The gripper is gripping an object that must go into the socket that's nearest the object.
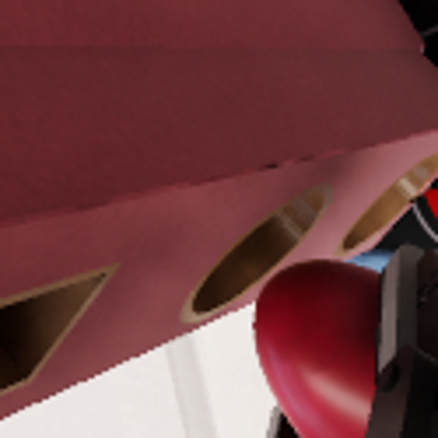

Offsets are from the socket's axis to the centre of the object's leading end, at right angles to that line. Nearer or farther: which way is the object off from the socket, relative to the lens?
Nearer
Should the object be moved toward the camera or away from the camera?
away from the camera
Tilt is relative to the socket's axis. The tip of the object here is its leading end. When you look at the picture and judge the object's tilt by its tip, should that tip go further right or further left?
The tip should go further right.
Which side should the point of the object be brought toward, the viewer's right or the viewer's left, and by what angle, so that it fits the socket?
The viewer's right, 6°
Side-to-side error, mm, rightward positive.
-2.3 mm
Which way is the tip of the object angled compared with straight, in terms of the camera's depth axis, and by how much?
Toward the camera, 8°
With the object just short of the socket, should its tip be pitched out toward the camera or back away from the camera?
Back away from the camera
